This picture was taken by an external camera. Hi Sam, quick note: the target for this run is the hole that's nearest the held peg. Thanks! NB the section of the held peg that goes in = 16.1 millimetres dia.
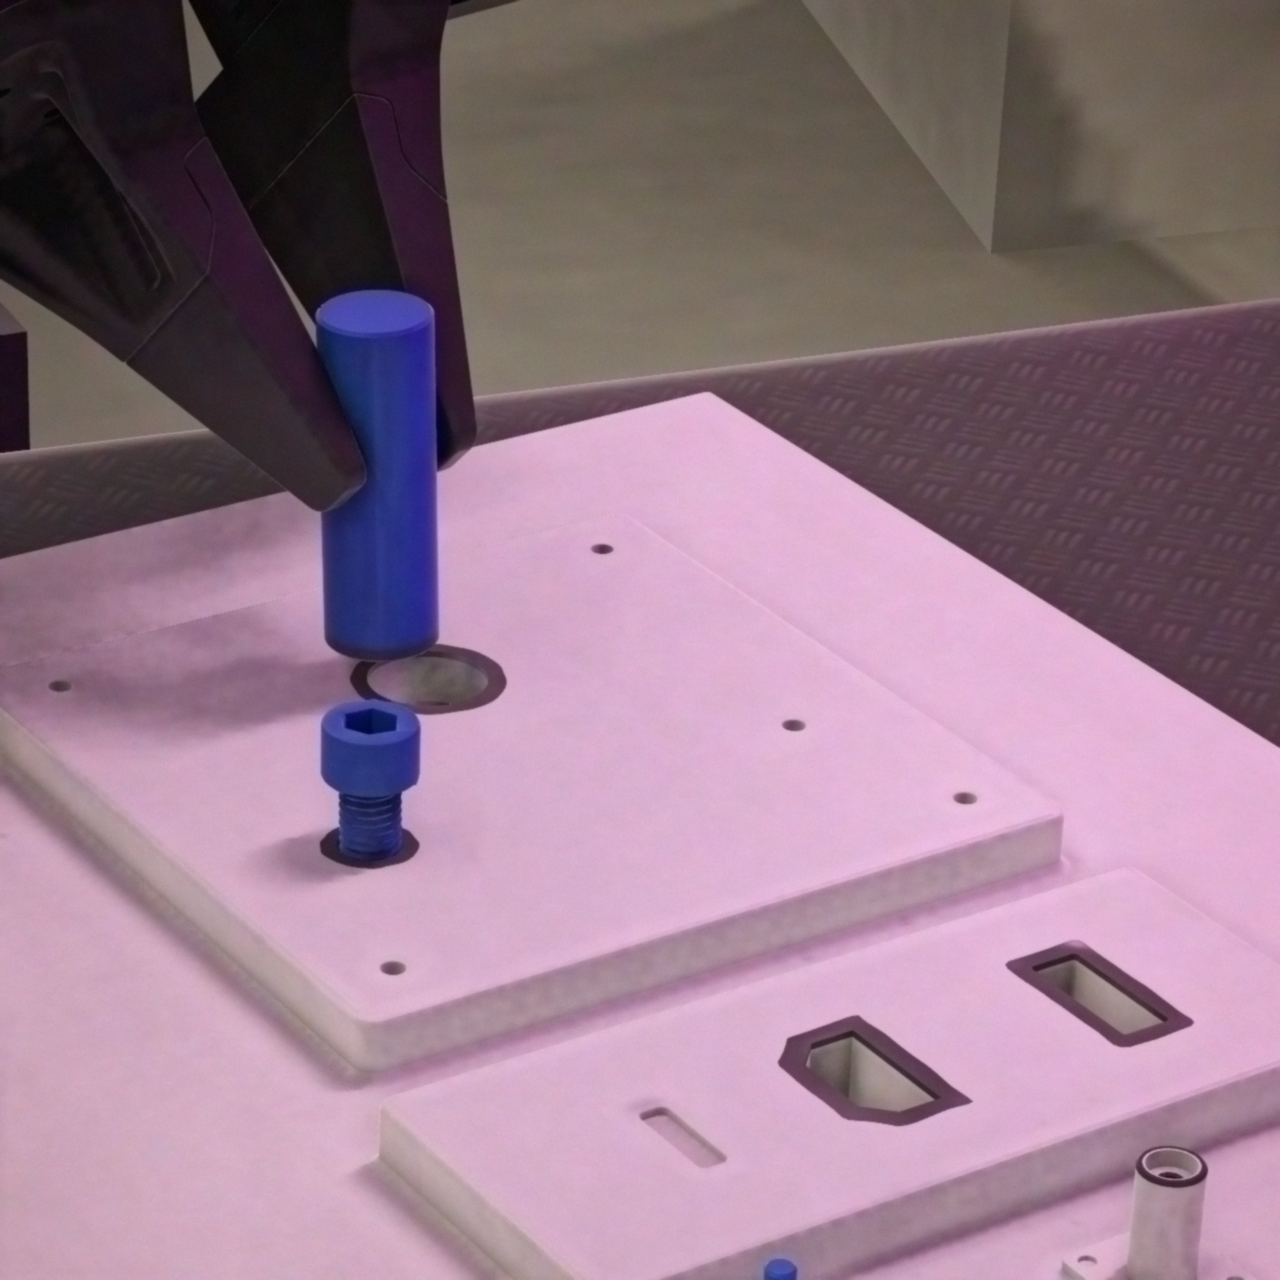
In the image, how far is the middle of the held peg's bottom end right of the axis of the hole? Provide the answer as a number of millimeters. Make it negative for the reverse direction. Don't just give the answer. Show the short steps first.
Lower end at (381, 638), hole at (427, 678)
Gap along the axis ≈ 6.2 mm
Pushed straight in, it lands at (381, 677)
Its miss has a component of 46.1 px left
Scale that way ≈ 7.1 px/mm
Offset = 46.1 / 7.1 = 6.5 mm
Answer: -6.5

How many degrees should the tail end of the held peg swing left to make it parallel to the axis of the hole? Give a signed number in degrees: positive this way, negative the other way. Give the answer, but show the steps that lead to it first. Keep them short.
Lower end at (381, 638)
30 mm back along its center line: (378, 443)
If it were straight, that would be at (384, 443)
The difference has a component of 6.0 px left
At about 7.27 px/mm, that's 6.0 / 7.27 = 0.8 mm
Its tail end leans asin(0.8 / 30) = 2° that way, so its lower end points right
Answer: -2

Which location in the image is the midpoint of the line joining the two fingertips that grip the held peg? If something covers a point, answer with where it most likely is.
(404, 479)

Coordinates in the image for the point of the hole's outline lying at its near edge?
(427, 706)

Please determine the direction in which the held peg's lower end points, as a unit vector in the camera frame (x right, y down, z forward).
[-0.01, 0.89, 0.45]

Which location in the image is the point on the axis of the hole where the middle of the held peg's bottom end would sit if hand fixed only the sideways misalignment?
(428, 639)
